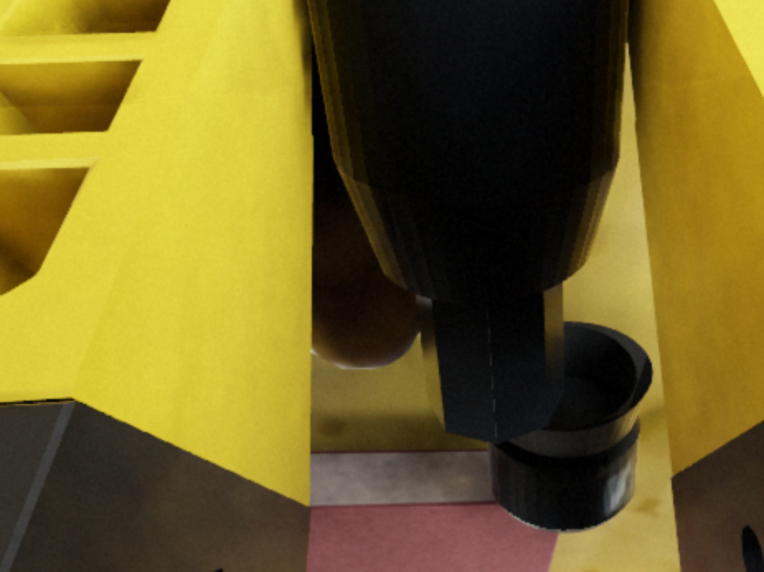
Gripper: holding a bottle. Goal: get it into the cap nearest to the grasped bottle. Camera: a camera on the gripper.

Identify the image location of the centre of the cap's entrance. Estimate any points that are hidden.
(565, 372)
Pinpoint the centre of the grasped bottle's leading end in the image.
(496, 395)
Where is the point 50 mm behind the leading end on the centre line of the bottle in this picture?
(478, 47)
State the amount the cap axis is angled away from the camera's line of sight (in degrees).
47°
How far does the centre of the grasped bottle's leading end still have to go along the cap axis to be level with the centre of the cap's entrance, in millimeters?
4 mm
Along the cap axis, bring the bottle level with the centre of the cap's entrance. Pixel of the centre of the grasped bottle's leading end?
(497, 417)
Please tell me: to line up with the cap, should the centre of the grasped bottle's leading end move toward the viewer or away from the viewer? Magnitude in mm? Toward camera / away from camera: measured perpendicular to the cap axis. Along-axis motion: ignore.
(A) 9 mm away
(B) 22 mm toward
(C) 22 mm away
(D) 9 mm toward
A
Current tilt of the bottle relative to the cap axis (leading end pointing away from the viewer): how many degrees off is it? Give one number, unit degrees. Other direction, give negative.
-4
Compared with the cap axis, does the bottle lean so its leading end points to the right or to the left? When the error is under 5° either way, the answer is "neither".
neither
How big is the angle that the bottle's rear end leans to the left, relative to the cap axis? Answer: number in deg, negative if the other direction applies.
1
